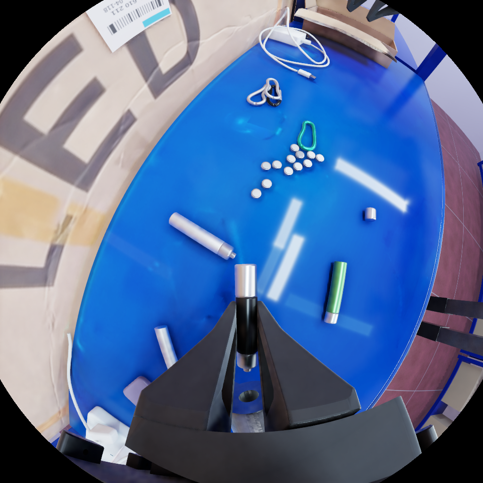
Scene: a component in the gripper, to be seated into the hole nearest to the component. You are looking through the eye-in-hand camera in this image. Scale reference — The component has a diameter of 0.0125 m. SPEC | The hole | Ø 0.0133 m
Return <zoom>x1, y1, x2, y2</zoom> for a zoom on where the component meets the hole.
<zoom>180, 310, 300, 430</zoom>
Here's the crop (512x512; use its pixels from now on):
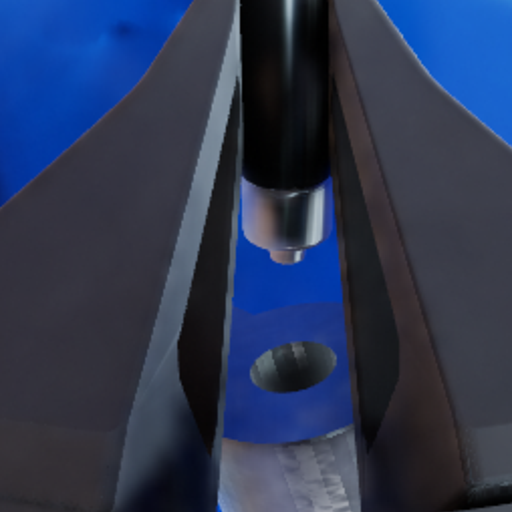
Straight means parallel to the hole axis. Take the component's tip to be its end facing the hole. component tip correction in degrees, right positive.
12
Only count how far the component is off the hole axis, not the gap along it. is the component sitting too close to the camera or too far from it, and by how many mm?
too close to the camera, 2.0 mm
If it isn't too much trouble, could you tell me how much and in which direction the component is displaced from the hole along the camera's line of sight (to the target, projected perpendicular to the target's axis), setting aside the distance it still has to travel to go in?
2.0 mm toward the camera
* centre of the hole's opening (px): (293, 366)
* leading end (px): (287, 257)
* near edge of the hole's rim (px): (299, 390)
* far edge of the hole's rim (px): (286, 343)
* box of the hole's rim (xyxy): [249, 341, 336, 393]
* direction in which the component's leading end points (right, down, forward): [0.02, 0.99, -0.14]
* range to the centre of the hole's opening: 13.8 cm
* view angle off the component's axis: 60 degrees
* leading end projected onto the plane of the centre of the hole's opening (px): (319, 367)
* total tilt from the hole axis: 12 degrees
